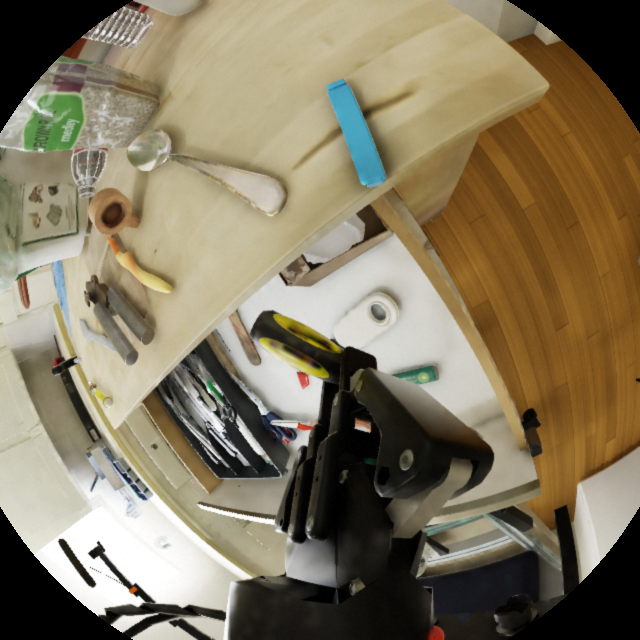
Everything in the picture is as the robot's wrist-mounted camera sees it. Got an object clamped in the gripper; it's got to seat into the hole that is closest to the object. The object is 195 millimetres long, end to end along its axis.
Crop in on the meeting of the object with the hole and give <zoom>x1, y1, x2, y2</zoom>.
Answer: <zoom>0, 50, 360, 410</zoom>
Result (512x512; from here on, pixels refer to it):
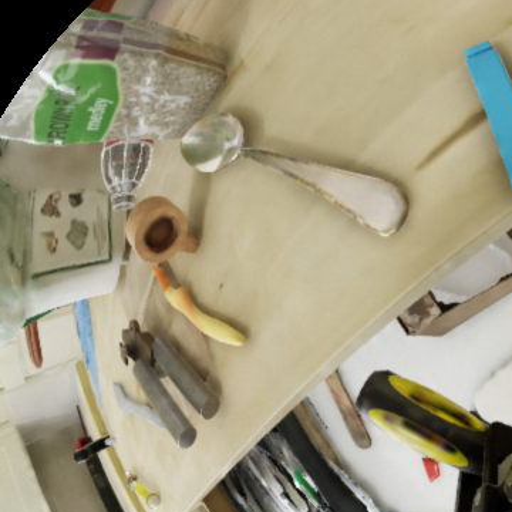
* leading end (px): (364, 387)
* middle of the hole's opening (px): (161, 235)
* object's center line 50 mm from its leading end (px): (464, 442)
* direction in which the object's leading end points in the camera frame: [-0.88, -0.48, -0.02]
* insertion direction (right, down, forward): [-0.79, -0.59, 0.17]
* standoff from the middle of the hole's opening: 180.0 mm
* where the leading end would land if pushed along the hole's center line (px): (188, 231)

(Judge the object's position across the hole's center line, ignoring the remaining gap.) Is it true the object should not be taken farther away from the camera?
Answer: Yes

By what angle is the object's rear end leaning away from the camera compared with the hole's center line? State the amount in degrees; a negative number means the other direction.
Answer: 9

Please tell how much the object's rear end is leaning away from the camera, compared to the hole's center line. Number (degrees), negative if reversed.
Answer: 9

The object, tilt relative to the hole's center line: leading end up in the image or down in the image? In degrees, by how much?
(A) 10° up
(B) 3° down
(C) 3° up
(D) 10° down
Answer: D
